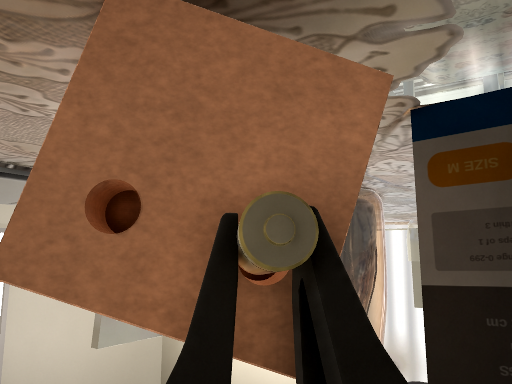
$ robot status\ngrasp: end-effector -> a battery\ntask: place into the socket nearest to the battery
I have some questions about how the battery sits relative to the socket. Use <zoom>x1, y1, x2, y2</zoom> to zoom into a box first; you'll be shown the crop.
<zoom>200, 200, 320, 320</zoom>
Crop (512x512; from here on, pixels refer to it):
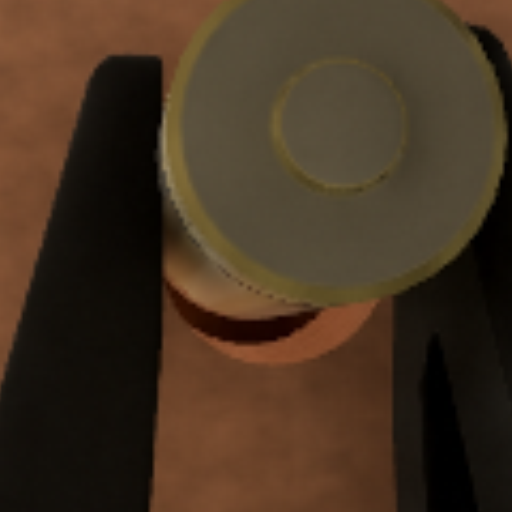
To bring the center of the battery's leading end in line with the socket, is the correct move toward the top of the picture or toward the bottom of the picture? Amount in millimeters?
2.3 mm down
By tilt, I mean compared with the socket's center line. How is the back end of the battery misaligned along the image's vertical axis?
Tilted up
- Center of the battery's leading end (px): [248, 211]
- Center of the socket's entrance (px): [275, 245]
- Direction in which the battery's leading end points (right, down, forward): [-0.07, 0.20, 0.98]
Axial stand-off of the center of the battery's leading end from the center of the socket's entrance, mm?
Hard to tell when looking along the axis: roughly 0 to 13 mm. A look from the side would settle it.
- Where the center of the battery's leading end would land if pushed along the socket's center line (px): [244, 212]
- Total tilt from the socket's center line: 4°
